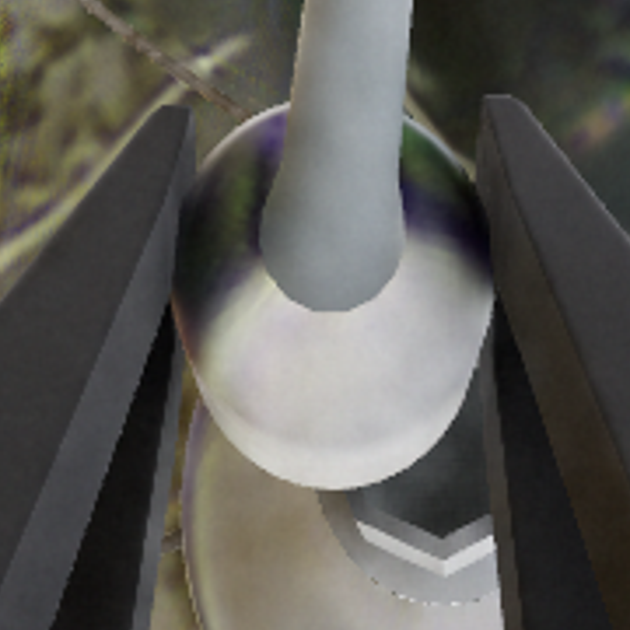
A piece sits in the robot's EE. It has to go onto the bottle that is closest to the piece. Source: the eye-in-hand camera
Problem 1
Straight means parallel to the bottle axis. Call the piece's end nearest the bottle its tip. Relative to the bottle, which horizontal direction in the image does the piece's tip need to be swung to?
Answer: Right

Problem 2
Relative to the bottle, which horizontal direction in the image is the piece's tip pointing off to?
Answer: Left

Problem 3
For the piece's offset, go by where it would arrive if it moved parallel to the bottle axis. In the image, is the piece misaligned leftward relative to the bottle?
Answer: Yes

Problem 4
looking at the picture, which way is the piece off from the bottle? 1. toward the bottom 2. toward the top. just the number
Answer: 2

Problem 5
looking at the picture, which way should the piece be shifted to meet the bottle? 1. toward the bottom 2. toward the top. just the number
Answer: 1

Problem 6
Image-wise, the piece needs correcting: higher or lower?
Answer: Lower
